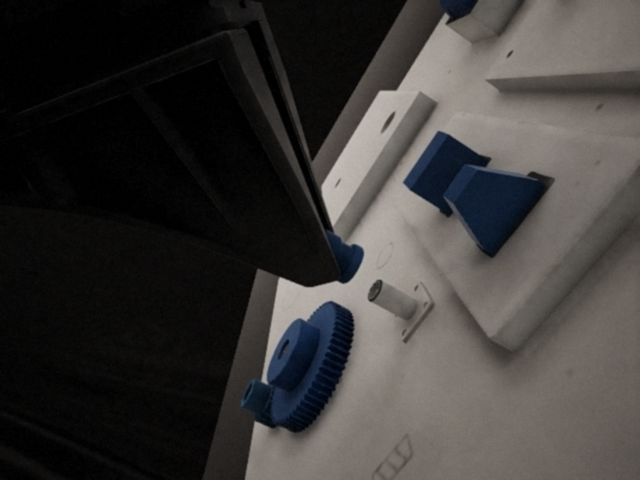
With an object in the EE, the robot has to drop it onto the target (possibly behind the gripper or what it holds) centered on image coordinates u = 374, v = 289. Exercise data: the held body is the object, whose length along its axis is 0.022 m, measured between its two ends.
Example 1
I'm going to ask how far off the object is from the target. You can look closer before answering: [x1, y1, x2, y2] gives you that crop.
[310, 210, 410, 310]
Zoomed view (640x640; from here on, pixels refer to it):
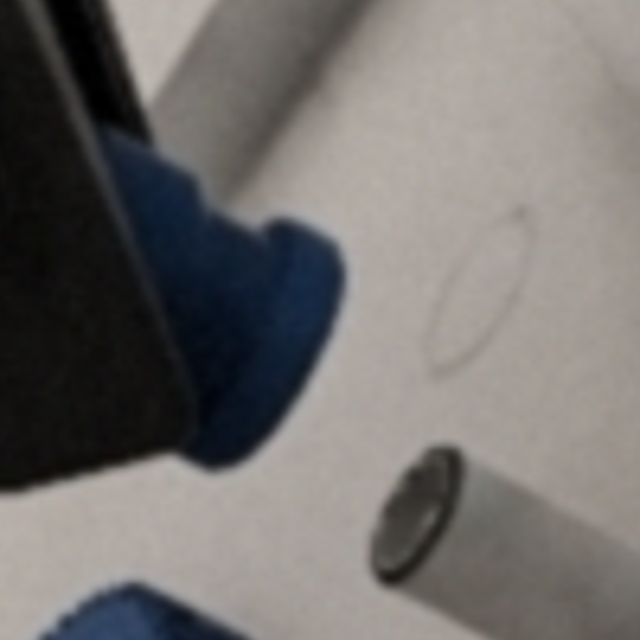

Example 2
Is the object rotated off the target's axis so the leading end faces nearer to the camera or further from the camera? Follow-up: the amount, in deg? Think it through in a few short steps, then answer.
If it were straight, the object would be seen about 73° from end-on
It's seen about 72° from end-on
Its rear end leans 73 - 72 = 1° nearer to the camera, so its leading end points further from the camera
Final answer: Further, 1°

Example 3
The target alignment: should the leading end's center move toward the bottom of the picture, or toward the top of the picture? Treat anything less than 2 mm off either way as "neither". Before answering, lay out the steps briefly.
Leading end at (276, 357), target at (410, 511)
Gap along the axis ≈ 10.1 mm
Pushed straight on, it lands at (430, 443)
Its miss has a component of 68.3 px toward the top of the picture
Scale that way ≈ 18.39 px/mm
Offset = 68.3 / 18.39 = 3.7 mm
Final answer: Down

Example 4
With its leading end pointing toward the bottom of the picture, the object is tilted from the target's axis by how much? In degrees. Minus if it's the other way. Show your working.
Leading end at (276, 357)
10 mm back along its center line: (118, 272)
If it were straight, that would be at (118, 270)
The difference has a component of 2.1 px toward the bottom of the picture
At about 18.74 px/mm, that's 2.1 / 18.74 = 0.1 mm
Its rear end leans asin(0.1 / 10) = 1° that way, so its leading end points toward the top of the picture
Final answer: -1
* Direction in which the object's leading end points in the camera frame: [0.86, 0.47, 0.21]
